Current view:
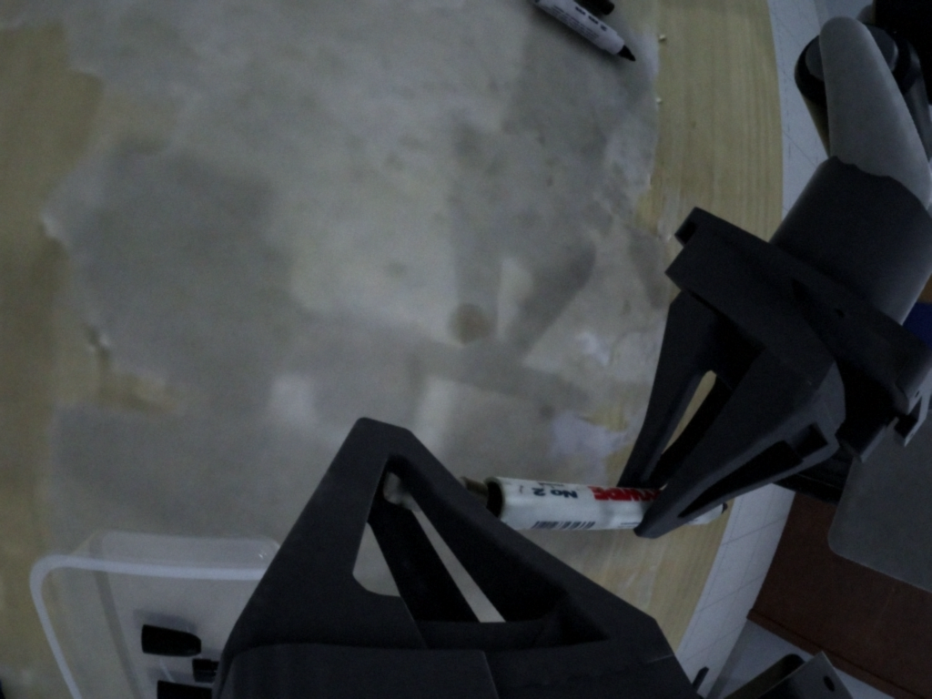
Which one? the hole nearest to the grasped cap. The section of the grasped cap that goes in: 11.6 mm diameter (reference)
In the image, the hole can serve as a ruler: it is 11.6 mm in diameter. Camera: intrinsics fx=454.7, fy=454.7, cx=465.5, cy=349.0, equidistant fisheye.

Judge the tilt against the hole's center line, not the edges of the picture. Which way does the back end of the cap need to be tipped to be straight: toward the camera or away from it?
The back end needs to be tipped toward the camera.
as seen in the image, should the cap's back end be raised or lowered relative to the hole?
it should be lowered.
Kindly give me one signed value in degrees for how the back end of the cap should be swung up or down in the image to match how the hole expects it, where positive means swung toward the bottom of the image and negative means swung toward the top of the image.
+11.2°
